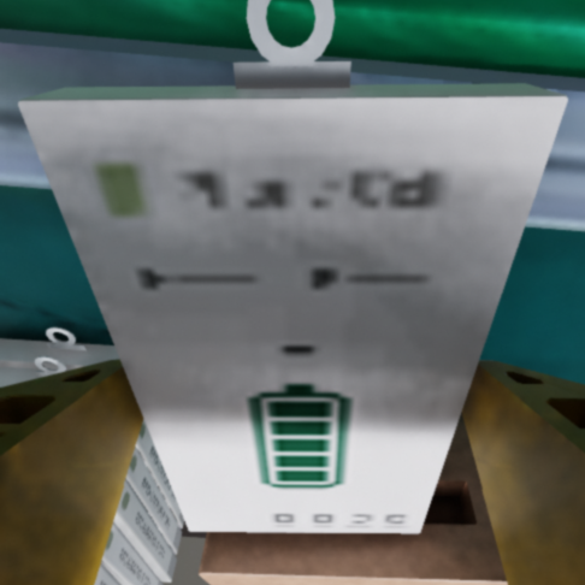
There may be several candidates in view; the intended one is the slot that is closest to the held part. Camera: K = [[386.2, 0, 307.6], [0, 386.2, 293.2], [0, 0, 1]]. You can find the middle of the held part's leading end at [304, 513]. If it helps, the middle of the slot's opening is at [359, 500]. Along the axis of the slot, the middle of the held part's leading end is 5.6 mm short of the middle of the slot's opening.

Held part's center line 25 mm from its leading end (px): [303, 474]
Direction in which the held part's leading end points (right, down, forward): [0.01, 0.82, 0.57]
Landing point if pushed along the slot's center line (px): [305, 518]
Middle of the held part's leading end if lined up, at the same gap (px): [359, 494]
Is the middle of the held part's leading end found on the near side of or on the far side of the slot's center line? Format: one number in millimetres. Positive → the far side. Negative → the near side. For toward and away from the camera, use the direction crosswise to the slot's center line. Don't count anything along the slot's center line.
-3.7
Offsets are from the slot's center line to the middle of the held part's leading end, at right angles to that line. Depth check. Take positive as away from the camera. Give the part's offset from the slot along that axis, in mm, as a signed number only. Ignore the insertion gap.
-3.7
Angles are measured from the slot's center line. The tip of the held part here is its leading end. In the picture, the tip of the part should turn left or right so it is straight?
right
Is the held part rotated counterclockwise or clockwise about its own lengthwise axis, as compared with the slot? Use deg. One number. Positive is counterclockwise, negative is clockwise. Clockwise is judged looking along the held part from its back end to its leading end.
2.1
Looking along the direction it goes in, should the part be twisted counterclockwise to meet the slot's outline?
No.
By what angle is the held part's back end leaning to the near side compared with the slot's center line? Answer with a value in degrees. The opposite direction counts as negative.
-7.3
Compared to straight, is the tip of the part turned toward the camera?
Yes
